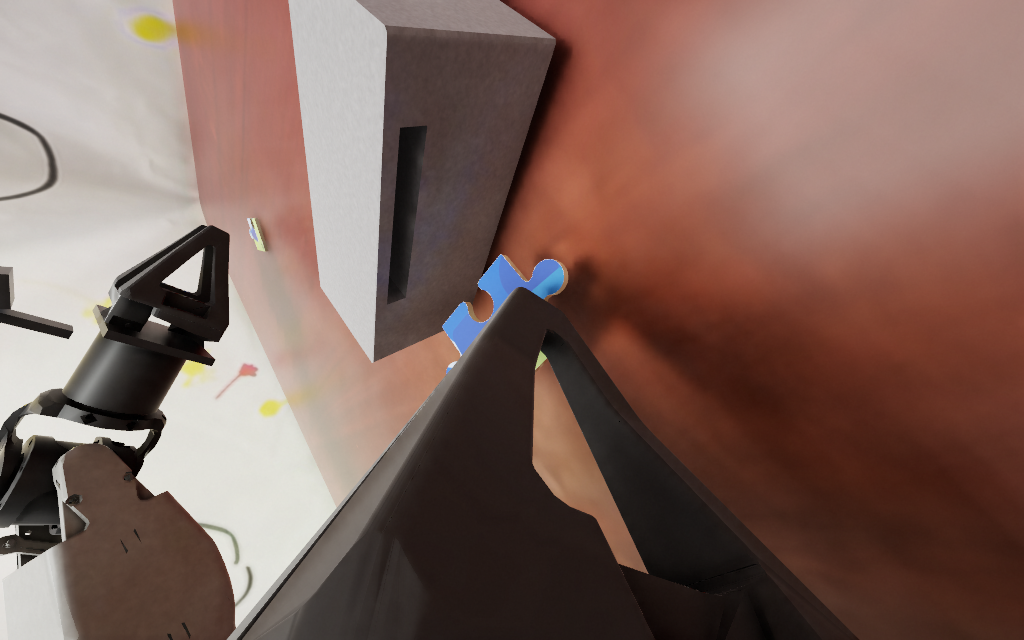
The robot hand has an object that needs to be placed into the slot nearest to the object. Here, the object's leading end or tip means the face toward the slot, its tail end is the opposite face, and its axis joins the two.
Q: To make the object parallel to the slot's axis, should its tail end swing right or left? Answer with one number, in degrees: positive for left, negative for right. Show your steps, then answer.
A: Leading end at (472, 292)
10 mm back along its center line: (492, 318)
If it were straight, that would be at (493, 316)
The difference has a component of 2.2 px left
At about 3.63 px/mm, that's 2.2 / 3.63 = 0.6 mm
Its tail end leans asin(0.6 / 10) = 3° that way, so its leading end points right
=> -3

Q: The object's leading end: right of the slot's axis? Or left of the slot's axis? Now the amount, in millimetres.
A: Right, 3.3 mm

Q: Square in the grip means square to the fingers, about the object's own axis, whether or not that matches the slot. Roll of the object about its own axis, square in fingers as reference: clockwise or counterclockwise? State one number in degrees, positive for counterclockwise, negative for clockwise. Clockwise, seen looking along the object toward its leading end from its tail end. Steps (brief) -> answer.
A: Across its leading end, its midline runs from (444, 326) to (503, 254)
Square in the fingers, that would run from (447, 326) to (500, 253)
So it's rolled about 5° clockwise
=> -5

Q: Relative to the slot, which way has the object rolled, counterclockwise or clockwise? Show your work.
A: Across its leading end, its midline runs from (444, 326) to (503, 254)
Matched to the slot, that would run from (461, 322) to (485, 255)
So it's rolled about 27° clockwise
=> Clockwise

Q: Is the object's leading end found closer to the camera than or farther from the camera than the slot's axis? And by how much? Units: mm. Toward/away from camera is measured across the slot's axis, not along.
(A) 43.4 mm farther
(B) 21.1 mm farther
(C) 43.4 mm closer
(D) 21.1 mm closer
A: B

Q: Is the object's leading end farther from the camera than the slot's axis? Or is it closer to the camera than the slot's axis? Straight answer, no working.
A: Farther
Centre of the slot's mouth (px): (403, 231)
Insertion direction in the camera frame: [-0.62, -0.70, 0.35]
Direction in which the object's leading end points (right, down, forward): [-0.58, -0.74, 0.35]
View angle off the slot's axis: 50 degrees
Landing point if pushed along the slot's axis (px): (444, 259)
